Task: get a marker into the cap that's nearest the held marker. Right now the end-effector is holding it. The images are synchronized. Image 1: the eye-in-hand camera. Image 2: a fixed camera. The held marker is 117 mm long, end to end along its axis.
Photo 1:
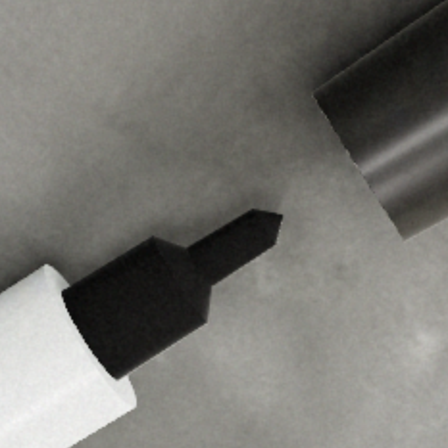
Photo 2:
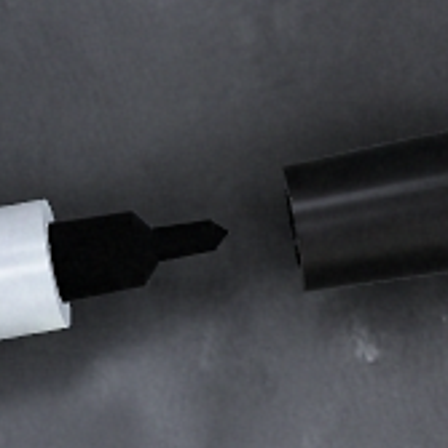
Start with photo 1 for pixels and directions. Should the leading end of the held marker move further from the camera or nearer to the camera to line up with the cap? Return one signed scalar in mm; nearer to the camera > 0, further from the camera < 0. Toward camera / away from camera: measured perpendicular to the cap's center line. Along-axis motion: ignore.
-1.6
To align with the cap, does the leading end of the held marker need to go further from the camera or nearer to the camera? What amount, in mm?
Further, 1.6 mm
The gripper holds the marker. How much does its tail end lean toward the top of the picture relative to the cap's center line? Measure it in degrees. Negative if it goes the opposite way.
0
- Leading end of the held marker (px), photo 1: (283, 214)
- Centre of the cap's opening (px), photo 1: (357, 167)
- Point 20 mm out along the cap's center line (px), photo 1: (171, 282)
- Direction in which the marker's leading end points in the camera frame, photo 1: [0.82, -0.52, -0.21]
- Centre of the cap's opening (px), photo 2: (293, 229)
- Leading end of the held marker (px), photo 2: (229, 231)
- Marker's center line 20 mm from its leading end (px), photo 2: (65, 261)
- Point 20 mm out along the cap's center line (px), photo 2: (132, 258)
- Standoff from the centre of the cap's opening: 7.8 mm
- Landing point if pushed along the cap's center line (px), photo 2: (292, 220)
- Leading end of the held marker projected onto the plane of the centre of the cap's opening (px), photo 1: (358, 168)
